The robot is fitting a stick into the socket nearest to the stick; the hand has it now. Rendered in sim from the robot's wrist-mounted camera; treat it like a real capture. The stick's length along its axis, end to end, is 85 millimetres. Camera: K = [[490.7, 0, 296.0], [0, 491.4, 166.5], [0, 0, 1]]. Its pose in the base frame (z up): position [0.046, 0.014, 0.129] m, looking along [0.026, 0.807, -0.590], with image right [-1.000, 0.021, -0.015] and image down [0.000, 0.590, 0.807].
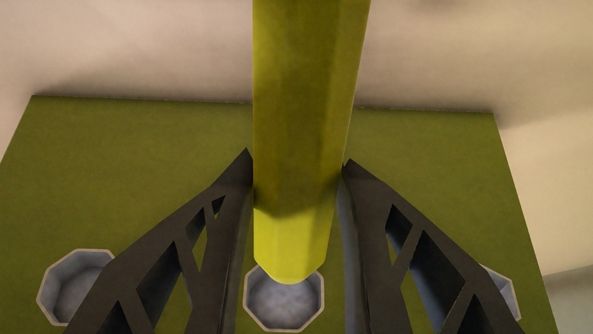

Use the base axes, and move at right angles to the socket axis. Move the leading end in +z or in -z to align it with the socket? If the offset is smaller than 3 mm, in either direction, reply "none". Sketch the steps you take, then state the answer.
Move right ≈ -0.8 mm, along [-1.00, 0.06, 0.02]
Move away from the camera ≈ 0.2 mm, along [-0.02, 0.00, -1.00]
z: -0.8 × 0.02 + 0.2 × -1.0 = -0.2 mm
So: none

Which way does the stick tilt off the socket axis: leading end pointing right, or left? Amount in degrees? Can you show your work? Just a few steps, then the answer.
Leading end at [288, 263]
50 mm back along its center line: [301, 113]
If it were straight, that would be at [295, 140]
The difference has a component of 4.5 px right
At about 5.57 px/mm, that's 4.5 / 5.57 = 0.8 mm
Its tail end leans asin(0.8 / 50) = 1° that way, so its leading end points left
So: left, 1°

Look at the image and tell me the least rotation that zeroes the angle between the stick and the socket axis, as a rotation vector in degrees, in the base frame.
[-8, 0, 1]

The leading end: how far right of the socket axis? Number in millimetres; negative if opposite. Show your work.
Leading end at [288, 263], socket at [283, 291]
Gap along the axis ≈ 19.5 mm
Pushed straight in, it lands at [286, 292]
Its miss has a component of 2.8 px right
Scale that way ≈ 3.46 px/mm
Offset = 2.8 / 3.46 = 0.8 mm
So: +0.8

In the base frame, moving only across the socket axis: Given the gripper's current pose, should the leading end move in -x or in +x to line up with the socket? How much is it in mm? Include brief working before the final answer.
Move right ≈ -0.8 mm, along [-1.00, 0.06, 0.02]
Move away from the camera ≈ 0.2 mm, along [-0.02, 0.00, -1.00]
x: -0.8 × -1.0 + 0.2 × -0.02 = 0.8 mm
So: +x, 0.8 mm

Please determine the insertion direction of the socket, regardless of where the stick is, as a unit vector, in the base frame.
[0.06, 1.00, 0.00]

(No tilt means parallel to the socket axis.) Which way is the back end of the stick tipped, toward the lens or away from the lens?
Away from the lens

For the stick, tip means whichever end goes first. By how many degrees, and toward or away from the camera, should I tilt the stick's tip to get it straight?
8 degrees, away from the camera.

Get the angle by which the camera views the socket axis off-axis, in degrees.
22°

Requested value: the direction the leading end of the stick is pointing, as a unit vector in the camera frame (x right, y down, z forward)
[-0.06, 0.69, 0.72]
